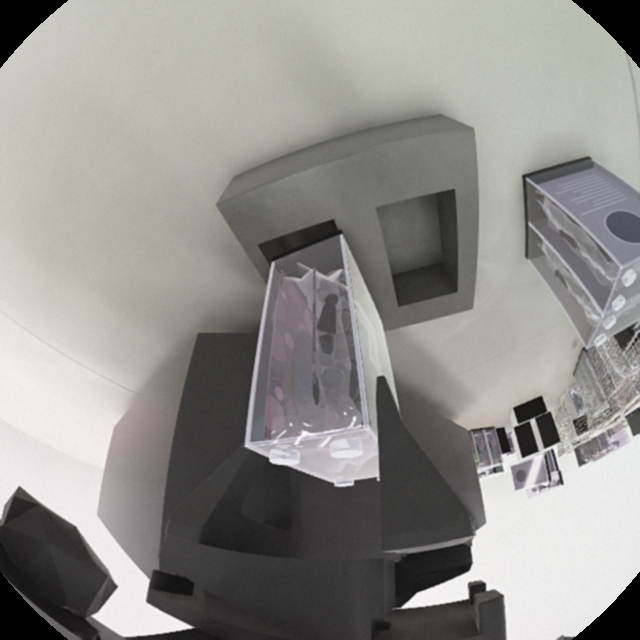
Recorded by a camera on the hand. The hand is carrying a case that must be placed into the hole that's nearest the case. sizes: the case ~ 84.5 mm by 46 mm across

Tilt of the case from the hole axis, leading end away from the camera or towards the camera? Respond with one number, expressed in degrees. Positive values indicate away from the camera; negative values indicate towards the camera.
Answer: 2

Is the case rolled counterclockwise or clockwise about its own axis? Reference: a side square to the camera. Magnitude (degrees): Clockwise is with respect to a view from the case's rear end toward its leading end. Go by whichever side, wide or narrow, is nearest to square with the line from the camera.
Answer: counterclockwise, 19 degrees

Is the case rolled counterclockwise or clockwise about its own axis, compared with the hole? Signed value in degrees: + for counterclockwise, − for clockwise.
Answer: 5

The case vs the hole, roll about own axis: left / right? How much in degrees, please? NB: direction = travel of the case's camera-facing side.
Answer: left, 5 degrees

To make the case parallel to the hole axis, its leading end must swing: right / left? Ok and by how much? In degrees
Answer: 0 degrees

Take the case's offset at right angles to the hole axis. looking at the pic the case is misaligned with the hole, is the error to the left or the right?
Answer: to the right

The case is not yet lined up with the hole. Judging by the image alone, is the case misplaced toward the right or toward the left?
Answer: Toward the right

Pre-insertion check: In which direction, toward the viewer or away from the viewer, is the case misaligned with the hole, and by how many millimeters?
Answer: Away from the viewer, 5 mm

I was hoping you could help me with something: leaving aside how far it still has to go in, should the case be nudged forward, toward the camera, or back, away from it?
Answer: forward
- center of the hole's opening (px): (319,283)
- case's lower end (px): (333,291)
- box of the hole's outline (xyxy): [257, 218, 367, 329]
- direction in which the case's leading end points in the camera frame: [-0.02, -0.73, 0.68]
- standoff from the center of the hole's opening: 3 mm
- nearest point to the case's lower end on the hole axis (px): (319,286)
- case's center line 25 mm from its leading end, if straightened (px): (335,318)
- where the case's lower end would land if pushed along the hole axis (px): (332,288)
